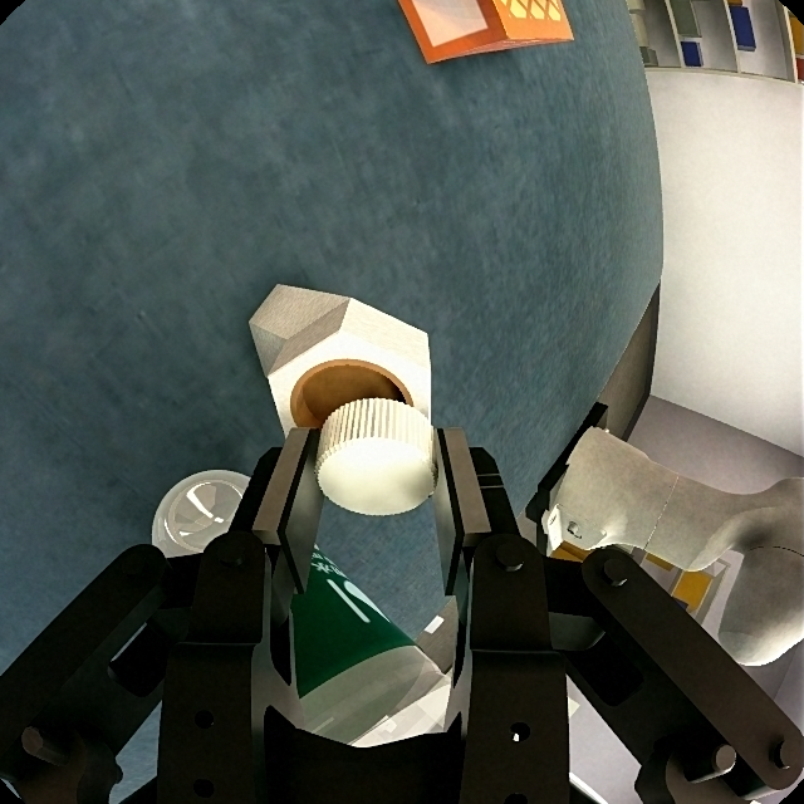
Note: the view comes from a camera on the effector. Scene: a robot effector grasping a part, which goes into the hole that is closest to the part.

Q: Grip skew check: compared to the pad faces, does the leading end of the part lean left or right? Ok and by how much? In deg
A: right, 1°
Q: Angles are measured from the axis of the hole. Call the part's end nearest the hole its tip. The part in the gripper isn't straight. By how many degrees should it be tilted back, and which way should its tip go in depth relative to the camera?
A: 3°, tip away from the camera
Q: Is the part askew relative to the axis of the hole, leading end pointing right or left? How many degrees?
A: left, 1°
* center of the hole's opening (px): (351, 412)
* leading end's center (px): (378, 442)
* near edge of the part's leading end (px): (386, 398)
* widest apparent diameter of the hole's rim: 112 px
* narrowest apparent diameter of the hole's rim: 86 px
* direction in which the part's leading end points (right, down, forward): [0.00, -0.64, 0.77]
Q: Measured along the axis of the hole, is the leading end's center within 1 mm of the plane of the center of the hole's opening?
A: no
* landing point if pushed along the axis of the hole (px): (380, 414)
